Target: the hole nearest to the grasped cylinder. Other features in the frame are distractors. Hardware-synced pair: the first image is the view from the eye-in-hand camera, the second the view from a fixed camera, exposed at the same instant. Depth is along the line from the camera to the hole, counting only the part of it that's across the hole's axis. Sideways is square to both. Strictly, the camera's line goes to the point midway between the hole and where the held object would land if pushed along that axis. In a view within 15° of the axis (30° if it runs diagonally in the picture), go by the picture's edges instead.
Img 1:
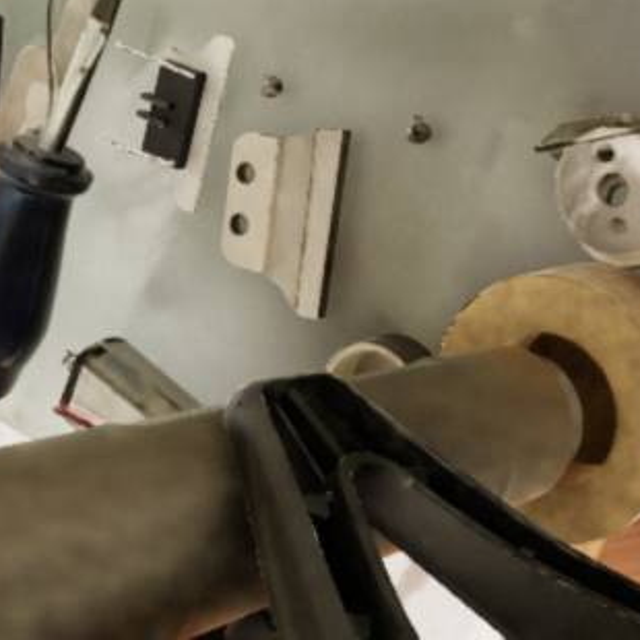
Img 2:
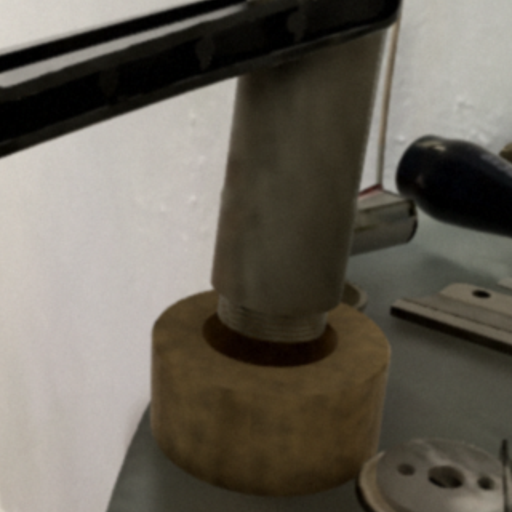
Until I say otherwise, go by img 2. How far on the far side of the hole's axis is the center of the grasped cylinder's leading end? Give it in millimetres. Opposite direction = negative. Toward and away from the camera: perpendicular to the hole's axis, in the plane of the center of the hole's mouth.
1.9
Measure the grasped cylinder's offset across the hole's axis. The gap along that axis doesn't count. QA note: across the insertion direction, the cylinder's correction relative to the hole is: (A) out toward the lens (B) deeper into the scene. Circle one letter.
A
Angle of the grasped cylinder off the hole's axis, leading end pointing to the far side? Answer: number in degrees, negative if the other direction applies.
-5
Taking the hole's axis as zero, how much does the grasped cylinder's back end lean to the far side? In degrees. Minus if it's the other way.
5
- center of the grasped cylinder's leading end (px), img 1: (531, 414)
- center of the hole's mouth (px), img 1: (545, 409)
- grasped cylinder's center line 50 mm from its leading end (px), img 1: (297, 486)
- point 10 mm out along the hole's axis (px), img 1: (514, 424)
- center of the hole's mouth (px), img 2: (269, 332)
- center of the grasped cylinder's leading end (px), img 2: (270, 321)
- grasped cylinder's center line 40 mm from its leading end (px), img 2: (304, 94)
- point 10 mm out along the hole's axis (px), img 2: (273, 280)
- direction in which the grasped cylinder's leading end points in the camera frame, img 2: [-0.11, 0.95, 0.28]
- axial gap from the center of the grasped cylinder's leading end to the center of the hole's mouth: 1.3 mm
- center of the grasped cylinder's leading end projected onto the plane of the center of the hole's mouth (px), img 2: (270, 327)
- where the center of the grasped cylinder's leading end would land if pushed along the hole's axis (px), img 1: (534, 413)
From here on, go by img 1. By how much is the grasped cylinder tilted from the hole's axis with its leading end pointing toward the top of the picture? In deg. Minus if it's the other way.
-4
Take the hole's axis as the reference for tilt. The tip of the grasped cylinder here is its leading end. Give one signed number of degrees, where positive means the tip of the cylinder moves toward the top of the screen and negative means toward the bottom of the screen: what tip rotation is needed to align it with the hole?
4
